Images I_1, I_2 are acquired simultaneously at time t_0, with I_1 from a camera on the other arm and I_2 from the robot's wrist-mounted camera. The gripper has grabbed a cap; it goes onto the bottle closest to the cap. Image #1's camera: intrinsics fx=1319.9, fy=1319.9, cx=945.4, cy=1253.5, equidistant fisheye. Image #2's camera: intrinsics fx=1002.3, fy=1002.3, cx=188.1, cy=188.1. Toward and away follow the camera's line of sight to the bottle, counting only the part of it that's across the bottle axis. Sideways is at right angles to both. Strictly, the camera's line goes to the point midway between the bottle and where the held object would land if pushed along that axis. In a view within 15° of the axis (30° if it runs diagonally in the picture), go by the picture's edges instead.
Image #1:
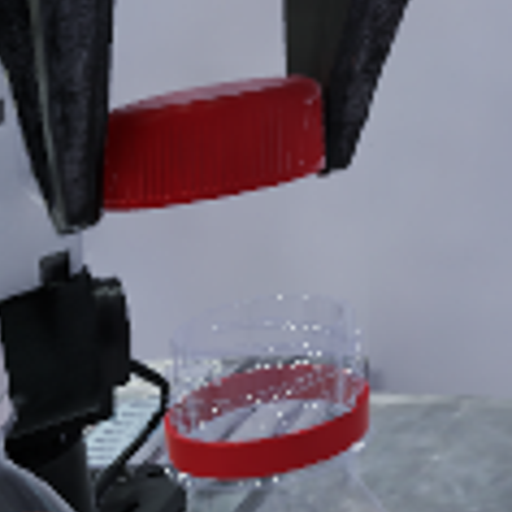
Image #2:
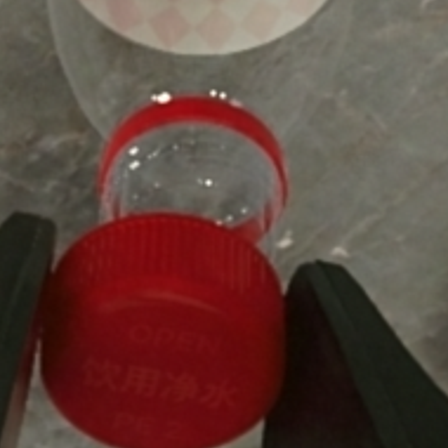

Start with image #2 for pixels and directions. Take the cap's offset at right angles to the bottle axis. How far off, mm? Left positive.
2.9 mm

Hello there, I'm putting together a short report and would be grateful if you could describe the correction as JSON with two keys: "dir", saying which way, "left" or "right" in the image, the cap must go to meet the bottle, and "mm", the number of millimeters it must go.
{"dir": "right", "mm": 2.9}

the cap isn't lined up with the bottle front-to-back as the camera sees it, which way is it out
forward, toward the camera

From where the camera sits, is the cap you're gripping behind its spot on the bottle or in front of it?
In front

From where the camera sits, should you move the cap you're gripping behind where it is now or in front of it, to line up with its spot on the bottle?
Behind

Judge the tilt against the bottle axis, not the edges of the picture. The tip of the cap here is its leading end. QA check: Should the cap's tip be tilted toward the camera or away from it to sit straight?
The tip should be tilted 4° toward the camera.

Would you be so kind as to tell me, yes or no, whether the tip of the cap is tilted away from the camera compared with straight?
Yes

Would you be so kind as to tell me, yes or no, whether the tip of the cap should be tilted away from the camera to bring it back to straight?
No
